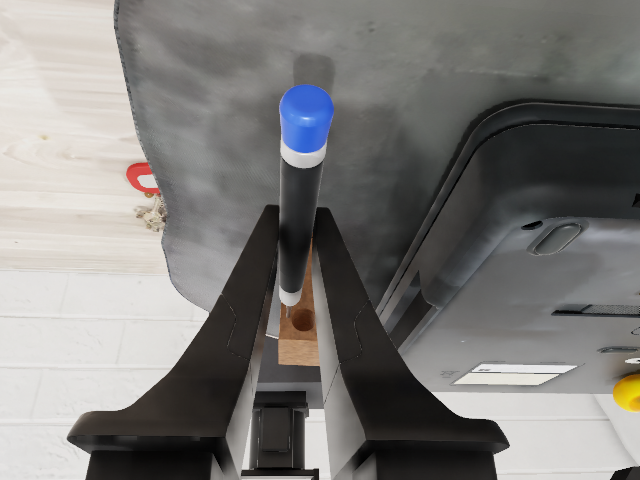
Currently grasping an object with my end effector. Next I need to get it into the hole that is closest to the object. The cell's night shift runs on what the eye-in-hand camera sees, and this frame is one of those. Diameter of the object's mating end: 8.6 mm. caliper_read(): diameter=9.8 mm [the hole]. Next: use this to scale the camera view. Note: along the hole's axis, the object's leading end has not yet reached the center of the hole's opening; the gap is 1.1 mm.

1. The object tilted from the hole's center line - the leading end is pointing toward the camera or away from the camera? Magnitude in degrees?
toward, 5 degrees

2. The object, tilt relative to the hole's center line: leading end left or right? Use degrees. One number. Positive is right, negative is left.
-1

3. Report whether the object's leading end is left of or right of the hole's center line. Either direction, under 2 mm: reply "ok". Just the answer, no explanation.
left

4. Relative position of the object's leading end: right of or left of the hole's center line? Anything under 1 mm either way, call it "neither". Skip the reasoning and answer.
left
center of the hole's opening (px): (303, 319)
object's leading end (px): (288, 318)
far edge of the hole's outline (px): (304, 308)
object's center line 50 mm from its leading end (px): (294, 252)
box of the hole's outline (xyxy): [291, 308, 315, 331]
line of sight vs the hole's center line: 20 degrees
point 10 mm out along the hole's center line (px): (304, 310)
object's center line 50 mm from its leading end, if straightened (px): (290, 263)
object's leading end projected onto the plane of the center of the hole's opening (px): (288, 319)
